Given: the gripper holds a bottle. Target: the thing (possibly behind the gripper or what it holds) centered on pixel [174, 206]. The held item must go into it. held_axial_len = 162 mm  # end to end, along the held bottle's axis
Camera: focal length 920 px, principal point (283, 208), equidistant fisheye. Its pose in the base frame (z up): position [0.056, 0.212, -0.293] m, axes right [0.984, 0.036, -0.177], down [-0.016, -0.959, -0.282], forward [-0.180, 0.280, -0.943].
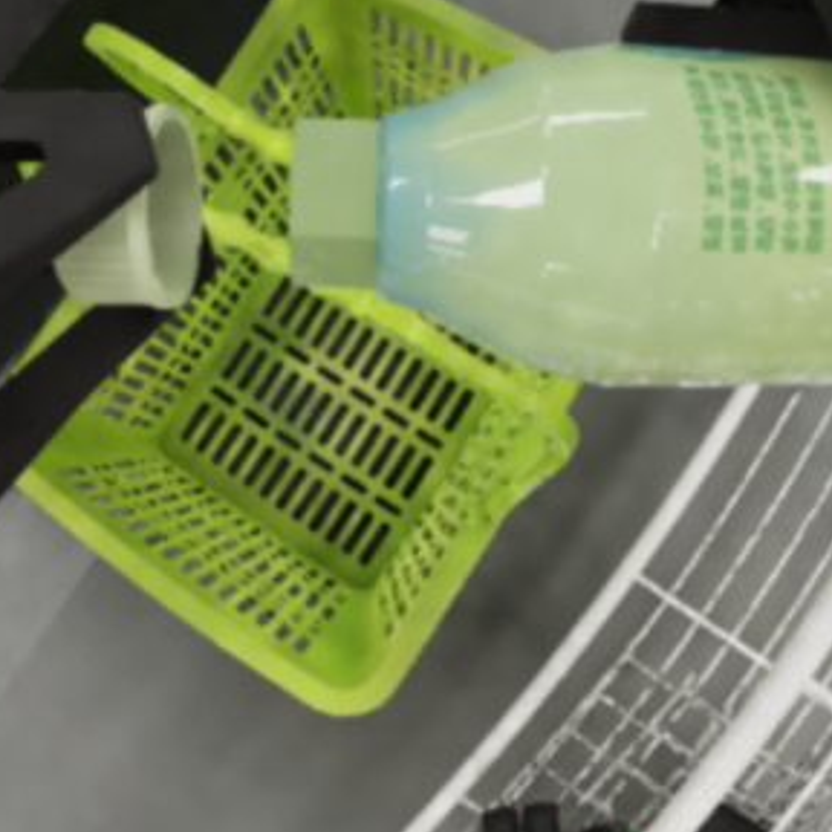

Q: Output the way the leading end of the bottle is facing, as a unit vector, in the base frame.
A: [-0.99, 0.02, 0.10]
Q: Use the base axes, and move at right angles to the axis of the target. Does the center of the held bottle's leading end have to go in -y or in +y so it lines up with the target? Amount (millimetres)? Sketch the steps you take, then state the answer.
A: Move down in the image ≈ 0.1 mm, along [0.00, -0.96, -0.29]
Move away from the camera ≈ 0.0 mm, along [-0.01, 0.29, -0.96]
y: 0.1 × -0.96 + 0.0 × 0.29 = -0.1 mm
Answer: -y, 0.1 mm
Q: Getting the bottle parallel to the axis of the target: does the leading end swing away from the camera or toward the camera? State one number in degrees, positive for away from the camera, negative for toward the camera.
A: 5
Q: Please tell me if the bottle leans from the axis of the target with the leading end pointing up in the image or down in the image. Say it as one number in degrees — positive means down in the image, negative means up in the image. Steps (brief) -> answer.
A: Leading end at (296, 203)
50 mm back along its center line: (616, 214)
If it were straight, that would be at (622, 197)
The difference has a component of 17.1 px down in the image
At about 6.53 px/mm, that's 17.1 / 6.53 = 2.6 mm
Its tail end leans asin(2.6 / 50) = 3° that way, so its leading end points up in the image
Answer: -3
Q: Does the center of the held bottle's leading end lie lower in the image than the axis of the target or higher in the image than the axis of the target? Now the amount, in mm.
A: higher, 0.1 mm
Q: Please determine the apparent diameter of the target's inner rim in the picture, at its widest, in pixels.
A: 179 px
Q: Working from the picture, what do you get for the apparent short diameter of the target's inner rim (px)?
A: 51 px
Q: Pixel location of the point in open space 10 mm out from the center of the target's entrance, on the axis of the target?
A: (236, 205)
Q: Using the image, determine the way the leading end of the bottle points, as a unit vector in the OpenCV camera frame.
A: [-1.00, -0.03, 0.09]
